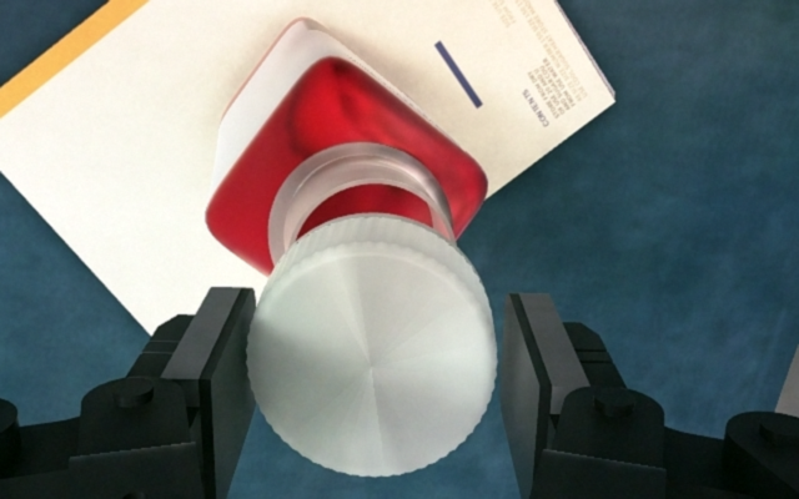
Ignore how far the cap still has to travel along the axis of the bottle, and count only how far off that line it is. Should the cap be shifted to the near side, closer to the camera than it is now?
Yes
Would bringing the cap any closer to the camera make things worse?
No
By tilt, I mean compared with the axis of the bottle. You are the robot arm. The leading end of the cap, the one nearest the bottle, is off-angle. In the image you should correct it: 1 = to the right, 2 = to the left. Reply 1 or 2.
2
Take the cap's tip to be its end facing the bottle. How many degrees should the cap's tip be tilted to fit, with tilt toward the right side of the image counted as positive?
-8°
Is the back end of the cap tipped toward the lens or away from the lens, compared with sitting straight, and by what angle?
Toward the lens, 5°
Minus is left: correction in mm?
3.7 mm
